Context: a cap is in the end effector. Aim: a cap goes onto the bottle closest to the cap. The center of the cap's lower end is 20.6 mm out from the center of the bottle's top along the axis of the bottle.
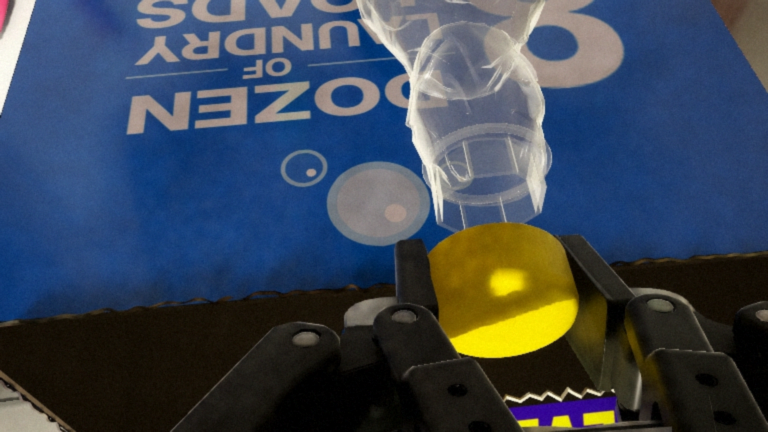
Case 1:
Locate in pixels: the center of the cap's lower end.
(493, 268)
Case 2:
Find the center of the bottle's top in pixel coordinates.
(490, 206)
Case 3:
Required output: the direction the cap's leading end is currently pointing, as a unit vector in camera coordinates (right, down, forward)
[-0.06, -0.74, 0.67]
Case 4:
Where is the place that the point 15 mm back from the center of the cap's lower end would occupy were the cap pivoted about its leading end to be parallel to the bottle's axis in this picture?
(504, 324)
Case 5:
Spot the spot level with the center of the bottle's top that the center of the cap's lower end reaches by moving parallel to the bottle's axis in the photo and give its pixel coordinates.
(478, 200)
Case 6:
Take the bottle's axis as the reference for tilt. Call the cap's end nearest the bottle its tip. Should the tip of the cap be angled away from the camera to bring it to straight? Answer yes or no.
no
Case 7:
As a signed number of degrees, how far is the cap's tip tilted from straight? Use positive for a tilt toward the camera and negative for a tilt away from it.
-7°
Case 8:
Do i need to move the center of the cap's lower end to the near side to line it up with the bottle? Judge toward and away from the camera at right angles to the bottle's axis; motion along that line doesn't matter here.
No
